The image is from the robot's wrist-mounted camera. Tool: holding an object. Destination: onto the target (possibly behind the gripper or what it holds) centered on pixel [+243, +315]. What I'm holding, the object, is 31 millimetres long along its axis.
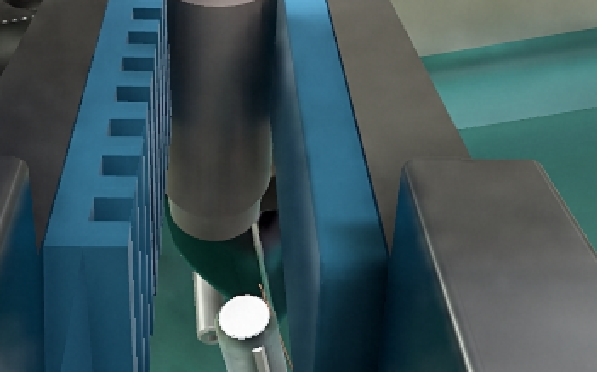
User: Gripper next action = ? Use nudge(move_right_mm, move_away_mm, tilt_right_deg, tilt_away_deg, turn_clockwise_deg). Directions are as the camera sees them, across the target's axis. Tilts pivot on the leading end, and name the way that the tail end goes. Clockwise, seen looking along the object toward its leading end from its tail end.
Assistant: nudge(0.1, 0.3, -9, 2, 0)
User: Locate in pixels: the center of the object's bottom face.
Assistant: (214, 205)
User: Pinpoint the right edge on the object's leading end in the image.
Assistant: (259, 199)
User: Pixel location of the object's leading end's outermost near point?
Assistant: (223, 241)
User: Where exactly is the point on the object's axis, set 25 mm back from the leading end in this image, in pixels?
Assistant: (216, 13)
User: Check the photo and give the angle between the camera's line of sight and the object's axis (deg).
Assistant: 40°
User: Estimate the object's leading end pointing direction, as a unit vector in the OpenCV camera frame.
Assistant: [-0.01, 0.70, 0.71]
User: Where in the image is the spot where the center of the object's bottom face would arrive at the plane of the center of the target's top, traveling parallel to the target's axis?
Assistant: (243, 317)
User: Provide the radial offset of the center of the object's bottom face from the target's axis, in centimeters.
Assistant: 0.03 cm
